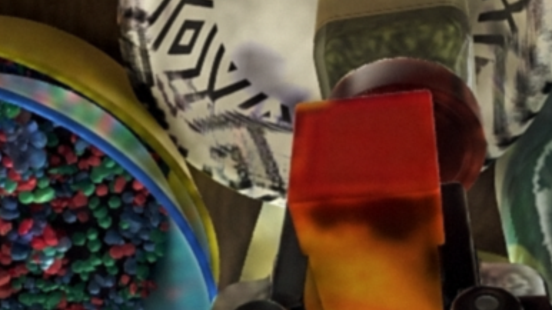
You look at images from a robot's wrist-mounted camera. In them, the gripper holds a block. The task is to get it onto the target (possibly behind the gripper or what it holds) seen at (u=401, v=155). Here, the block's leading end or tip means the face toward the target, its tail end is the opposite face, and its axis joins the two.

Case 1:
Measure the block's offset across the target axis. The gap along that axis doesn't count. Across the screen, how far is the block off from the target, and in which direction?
5.8 mm to the left

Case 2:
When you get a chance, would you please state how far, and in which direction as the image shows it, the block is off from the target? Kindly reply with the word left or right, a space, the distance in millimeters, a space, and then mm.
left 5.8 mm

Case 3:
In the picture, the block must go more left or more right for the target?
More right

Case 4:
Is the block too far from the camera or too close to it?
Too close to the camera, by 6.8 mm.

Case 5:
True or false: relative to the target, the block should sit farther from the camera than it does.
True

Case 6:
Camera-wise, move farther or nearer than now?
Farther

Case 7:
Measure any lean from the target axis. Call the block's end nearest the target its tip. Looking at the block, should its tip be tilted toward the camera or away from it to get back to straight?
away

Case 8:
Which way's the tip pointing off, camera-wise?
Toward the camera.
